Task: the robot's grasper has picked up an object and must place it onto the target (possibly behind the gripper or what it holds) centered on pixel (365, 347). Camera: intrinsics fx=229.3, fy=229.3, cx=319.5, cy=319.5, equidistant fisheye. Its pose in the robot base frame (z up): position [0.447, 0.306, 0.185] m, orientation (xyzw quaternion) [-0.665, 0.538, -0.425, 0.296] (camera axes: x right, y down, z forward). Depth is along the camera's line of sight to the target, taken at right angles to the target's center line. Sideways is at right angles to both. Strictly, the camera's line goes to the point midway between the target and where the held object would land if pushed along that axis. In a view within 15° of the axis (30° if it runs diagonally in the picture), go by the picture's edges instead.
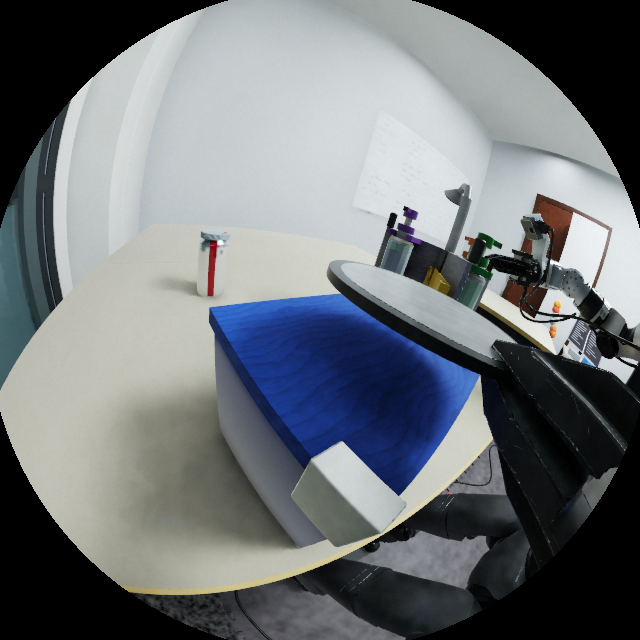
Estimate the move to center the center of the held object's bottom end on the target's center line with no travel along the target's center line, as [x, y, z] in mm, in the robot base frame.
[12.3, 20.9, 0.0]
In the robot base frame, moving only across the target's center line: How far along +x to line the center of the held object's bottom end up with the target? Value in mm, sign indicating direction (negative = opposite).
12.3
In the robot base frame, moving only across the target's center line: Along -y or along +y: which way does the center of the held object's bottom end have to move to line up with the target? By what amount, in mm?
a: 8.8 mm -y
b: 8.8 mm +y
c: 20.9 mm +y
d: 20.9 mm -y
c
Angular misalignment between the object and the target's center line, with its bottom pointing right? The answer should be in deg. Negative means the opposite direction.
-1
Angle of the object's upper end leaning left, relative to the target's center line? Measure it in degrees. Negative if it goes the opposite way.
-1
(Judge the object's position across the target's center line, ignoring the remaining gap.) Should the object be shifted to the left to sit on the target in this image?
Yes
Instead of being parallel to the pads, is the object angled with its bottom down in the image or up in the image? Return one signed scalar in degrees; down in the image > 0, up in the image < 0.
90
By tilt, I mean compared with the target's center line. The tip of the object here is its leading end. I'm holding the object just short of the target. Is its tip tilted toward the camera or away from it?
Toward the camera.
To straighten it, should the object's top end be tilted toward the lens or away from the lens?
Toward the lens, 4 degrees.
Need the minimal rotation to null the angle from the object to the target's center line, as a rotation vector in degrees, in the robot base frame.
[-2, -4, 0]
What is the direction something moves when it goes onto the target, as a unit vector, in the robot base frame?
[0.00, 0.00, -1.00]
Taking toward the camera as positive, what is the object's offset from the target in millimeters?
2.1 mm
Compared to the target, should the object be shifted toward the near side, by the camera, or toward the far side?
Toward the far side, 2.1 mm.
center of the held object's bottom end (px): (435, 311)
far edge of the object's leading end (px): (433, 294)
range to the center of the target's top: 12.3 cm
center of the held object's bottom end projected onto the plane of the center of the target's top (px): (405, 369)
